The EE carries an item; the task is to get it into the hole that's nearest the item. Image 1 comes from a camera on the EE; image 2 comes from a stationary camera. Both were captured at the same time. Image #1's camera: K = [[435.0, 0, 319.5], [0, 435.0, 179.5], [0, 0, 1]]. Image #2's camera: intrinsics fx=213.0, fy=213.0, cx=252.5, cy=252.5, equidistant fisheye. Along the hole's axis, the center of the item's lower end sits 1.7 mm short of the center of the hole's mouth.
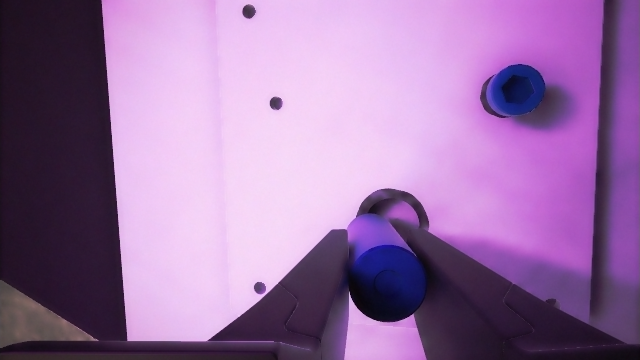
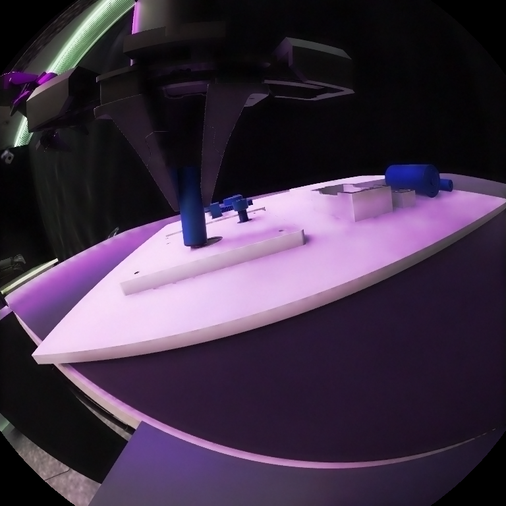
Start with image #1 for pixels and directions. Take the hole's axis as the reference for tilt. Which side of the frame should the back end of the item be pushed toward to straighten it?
Left
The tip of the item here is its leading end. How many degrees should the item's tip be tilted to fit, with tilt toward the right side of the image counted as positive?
10.4°
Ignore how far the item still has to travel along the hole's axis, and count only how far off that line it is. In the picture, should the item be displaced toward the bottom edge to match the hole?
No
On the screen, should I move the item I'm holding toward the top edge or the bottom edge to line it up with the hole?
top
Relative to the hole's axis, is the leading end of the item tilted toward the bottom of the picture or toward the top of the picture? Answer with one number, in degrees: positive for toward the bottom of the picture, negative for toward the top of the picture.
3.7
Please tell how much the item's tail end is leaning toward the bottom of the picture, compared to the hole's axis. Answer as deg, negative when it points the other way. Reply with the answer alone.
-3.7
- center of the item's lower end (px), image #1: (369, 238)
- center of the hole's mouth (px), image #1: (391, 224)
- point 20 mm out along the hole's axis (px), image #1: (386, 241)
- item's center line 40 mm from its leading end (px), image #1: (383, 272)
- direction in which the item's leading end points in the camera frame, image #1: [0.04, -0.05, 1.00]
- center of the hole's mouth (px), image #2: (206, 242)
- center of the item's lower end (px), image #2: (195, 244)
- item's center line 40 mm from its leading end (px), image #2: (190, 182)
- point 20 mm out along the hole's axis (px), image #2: (197, 213)
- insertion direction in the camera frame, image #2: [0.23, 0.92, 0.32]
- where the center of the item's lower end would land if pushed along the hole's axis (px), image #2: (196, 246)
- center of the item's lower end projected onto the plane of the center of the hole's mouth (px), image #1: (370, 237)
